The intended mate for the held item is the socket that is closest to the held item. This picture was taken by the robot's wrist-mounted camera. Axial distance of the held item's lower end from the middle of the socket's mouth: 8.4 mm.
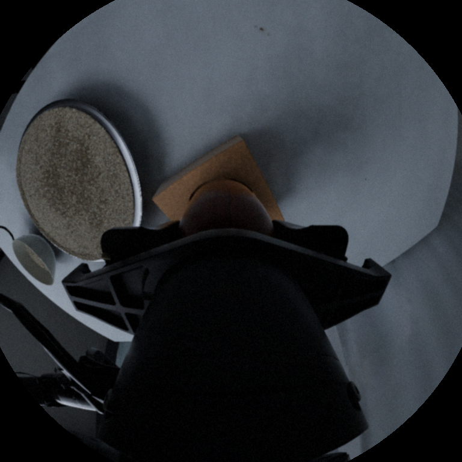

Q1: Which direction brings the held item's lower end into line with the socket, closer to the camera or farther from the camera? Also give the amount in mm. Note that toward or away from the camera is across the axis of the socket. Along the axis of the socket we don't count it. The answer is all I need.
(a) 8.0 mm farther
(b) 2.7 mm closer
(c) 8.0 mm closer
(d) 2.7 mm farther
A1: a
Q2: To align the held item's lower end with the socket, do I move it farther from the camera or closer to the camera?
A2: farther
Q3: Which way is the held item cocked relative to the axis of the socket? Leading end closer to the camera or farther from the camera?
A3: closer
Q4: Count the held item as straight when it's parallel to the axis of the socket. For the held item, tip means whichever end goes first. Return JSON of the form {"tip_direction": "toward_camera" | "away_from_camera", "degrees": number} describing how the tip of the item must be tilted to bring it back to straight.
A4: {"tip_direction": "away_from_camera", "degrees": 3}
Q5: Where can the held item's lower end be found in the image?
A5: (223, 209)
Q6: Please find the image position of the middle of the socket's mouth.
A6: (222, 211)
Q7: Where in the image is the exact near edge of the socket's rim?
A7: (219, 177)
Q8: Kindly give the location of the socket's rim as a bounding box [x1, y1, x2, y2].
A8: [186, 177, 258, 239]
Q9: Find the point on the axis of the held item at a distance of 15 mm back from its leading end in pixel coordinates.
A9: (224, 218)
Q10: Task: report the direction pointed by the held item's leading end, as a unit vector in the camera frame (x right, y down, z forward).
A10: [-0.08, -0.64, 0.76]
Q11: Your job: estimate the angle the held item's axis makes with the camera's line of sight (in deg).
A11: 33
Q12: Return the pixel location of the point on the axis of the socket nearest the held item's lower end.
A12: (223, 216)
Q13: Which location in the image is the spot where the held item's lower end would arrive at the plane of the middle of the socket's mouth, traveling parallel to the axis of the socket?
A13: (222, 205)
